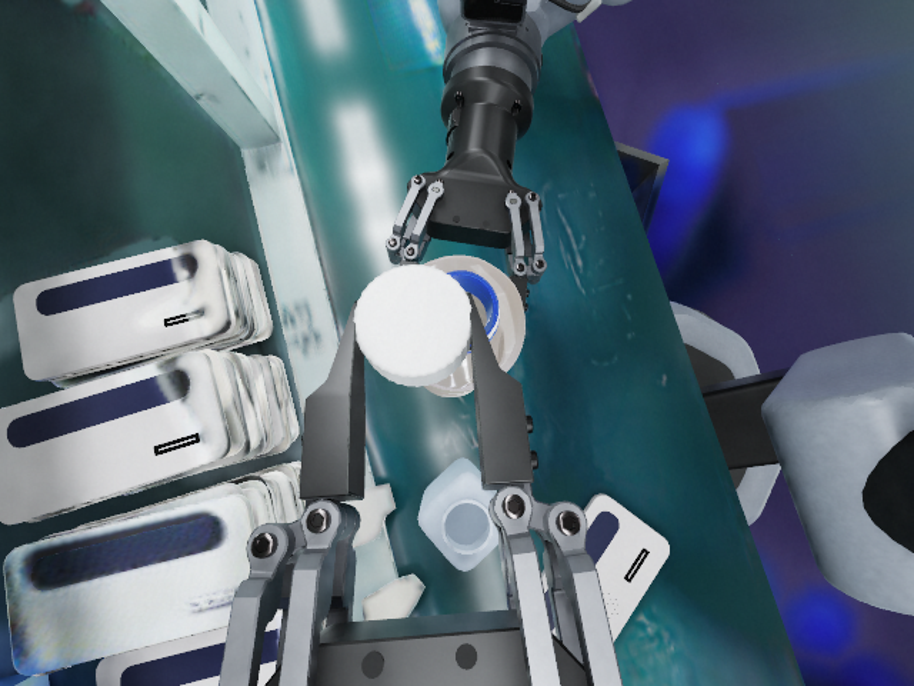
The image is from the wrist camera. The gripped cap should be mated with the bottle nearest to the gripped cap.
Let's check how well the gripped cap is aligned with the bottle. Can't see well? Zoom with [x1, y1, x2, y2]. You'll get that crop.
[330, 270, 560, 500]
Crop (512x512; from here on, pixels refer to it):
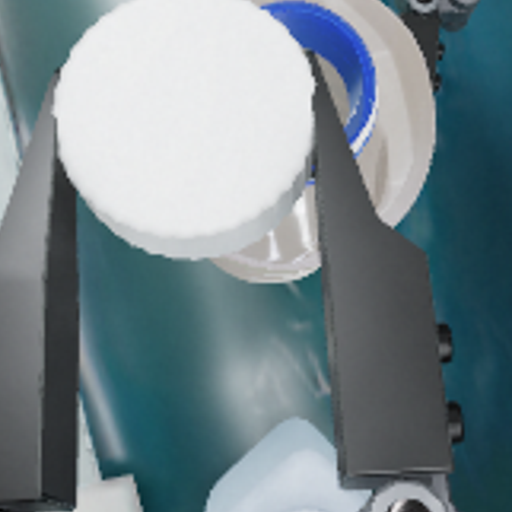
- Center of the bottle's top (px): (292, 79)
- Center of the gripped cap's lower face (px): (194, 139)
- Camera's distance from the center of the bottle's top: 18.1 cm
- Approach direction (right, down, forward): [-0.03, 0.14, 0.99]
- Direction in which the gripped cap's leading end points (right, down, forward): [0.00, 0.28, 0.96]

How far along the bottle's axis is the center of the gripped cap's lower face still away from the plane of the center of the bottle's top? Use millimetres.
Hard to tell when looking along the axis: roughly 22 to 41 mm. A side view would help.
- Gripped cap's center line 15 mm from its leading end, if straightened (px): (188, 121)
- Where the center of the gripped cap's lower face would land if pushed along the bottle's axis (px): (204, 165)

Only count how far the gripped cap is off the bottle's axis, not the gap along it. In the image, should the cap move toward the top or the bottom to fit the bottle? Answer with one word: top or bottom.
top

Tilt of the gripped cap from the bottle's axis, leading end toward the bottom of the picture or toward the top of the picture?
Down
